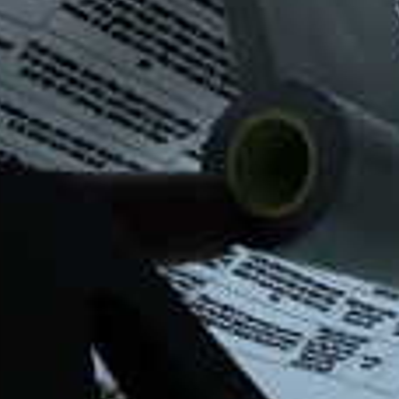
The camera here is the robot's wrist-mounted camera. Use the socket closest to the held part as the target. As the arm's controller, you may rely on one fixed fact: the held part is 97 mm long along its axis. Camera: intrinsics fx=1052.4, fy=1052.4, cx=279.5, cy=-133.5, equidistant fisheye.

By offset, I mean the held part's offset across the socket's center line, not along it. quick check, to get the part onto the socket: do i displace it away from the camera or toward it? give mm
toward the camera, 5.4 mm

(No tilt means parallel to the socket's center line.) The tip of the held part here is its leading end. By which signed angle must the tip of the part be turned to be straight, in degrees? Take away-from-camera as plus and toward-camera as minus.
-10°

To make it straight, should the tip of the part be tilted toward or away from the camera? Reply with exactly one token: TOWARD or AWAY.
TOWARD

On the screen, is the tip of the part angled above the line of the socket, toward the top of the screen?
Yes

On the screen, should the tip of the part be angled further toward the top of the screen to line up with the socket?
No
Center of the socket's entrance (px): (270, 162)
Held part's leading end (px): (208, 215)
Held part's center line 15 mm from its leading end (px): (140, 219)
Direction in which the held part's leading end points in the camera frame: [0.46, 0.24, 0.85]
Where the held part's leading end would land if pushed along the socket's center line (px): (213, 217)
